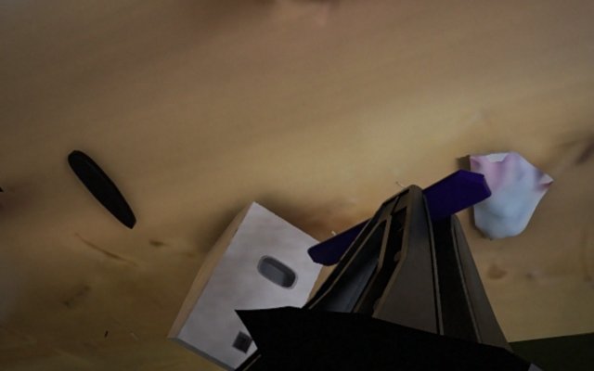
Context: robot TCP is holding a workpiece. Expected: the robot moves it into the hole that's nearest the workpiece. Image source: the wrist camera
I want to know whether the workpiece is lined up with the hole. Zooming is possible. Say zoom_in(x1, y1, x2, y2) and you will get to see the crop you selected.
zoom_in(220, 200, 370, 350)
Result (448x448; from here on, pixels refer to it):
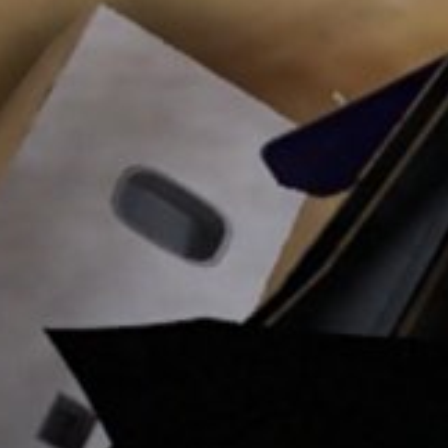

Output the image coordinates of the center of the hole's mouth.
[172, 216]

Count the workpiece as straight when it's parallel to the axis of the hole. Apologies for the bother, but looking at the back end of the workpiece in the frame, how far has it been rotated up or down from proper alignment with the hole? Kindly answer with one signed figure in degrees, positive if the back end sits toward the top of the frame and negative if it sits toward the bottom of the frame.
+3°

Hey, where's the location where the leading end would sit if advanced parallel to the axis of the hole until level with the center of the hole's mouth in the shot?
[191, 212]

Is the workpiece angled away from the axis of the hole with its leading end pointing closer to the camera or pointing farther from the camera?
Closer

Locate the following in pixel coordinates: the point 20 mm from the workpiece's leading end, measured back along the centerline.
[378, 133]

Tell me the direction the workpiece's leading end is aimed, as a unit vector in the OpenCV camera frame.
[-0.49, 0.36, 0.79]

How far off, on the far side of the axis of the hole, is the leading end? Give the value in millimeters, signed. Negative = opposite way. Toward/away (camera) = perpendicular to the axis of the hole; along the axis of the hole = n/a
3

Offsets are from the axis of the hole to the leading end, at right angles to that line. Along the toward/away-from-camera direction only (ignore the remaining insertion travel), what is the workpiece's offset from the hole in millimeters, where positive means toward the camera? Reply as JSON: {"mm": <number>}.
{"mm": -3}

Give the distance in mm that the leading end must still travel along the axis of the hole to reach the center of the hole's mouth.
34 mm

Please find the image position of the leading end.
[285, 177]
